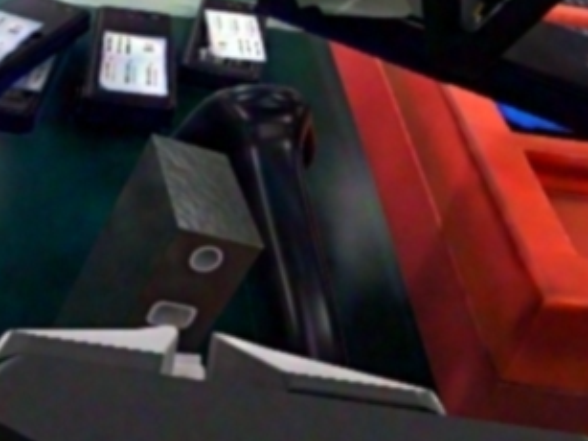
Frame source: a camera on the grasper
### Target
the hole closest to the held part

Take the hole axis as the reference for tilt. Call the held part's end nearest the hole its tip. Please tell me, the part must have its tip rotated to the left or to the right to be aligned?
To the left.
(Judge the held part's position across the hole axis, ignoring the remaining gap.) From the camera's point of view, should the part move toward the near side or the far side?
Toward the far side.
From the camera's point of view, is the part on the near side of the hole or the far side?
The near side.
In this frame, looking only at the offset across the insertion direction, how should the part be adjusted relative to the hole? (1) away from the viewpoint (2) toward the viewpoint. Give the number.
1
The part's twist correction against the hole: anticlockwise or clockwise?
The twist correction is clockwise.
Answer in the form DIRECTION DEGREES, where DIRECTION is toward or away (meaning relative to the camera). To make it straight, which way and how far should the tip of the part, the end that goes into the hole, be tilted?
toward 18.0
